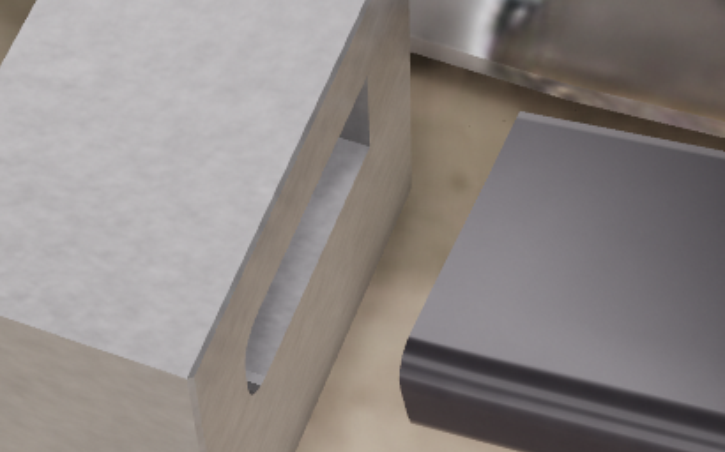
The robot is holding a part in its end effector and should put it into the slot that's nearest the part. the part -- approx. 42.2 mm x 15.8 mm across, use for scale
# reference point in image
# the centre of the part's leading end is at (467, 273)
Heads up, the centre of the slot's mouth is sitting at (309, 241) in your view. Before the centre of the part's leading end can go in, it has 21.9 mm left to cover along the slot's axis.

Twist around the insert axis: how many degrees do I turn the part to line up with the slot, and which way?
4.4°, counterclockwise

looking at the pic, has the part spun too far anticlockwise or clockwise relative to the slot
clockwise

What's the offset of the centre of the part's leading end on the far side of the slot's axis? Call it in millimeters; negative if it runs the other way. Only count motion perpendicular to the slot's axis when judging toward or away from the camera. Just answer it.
-4.5

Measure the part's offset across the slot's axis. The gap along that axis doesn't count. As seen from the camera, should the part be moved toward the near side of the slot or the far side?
far

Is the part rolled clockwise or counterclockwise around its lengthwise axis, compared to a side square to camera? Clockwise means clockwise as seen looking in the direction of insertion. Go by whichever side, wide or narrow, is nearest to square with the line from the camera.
clockwise

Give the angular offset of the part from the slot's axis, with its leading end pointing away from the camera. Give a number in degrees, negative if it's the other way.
10.1

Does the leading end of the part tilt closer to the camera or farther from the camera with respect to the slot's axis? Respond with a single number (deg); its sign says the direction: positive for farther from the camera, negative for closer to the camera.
10.1

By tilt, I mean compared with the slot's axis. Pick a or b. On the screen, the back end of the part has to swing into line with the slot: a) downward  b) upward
a

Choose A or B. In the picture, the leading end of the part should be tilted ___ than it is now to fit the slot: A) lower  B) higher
B

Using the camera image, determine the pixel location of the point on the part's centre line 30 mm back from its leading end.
(697, 326)

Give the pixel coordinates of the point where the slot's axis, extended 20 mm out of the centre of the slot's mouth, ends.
(454, 287)

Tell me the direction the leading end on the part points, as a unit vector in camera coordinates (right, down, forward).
[-0.87, -0.20, 0.44]

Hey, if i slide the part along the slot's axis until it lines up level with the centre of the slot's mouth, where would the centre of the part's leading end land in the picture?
(307, 222)
